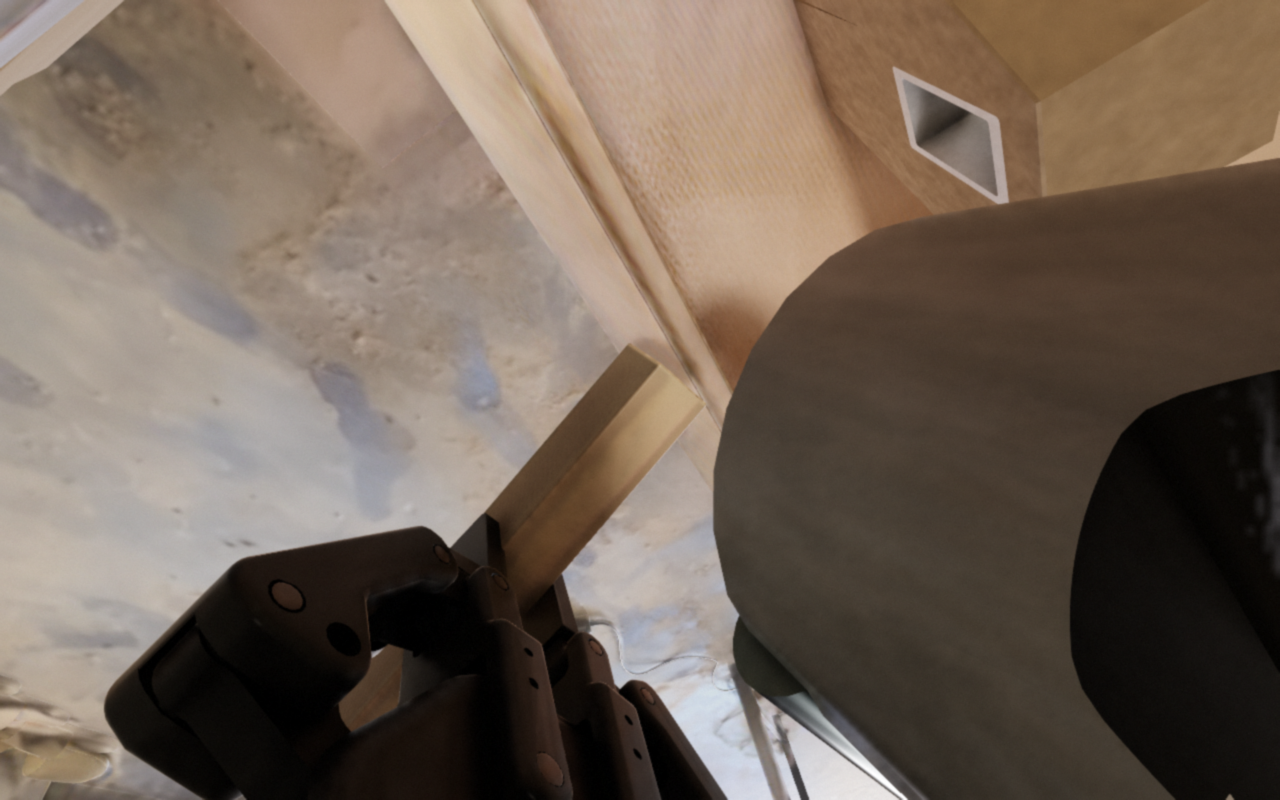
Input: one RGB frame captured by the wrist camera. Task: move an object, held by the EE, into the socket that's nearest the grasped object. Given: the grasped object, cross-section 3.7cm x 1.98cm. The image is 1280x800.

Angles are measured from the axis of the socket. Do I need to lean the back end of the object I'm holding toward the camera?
No.

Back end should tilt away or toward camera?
away

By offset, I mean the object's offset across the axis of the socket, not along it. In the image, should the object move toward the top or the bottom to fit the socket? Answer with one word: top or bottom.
top

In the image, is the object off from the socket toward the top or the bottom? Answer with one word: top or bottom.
bottom

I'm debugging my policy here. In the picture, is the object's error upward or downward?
Downward

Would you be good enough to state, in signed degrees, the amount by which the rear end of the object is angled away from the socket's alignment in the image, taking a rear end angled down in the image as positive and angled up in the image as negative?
+19°

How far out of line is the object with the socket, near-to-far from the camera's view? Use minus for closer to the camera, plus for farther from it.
+4.7 mm

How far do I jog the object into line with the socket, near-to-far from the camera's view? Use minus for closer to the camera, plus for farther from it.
-4.7 mm
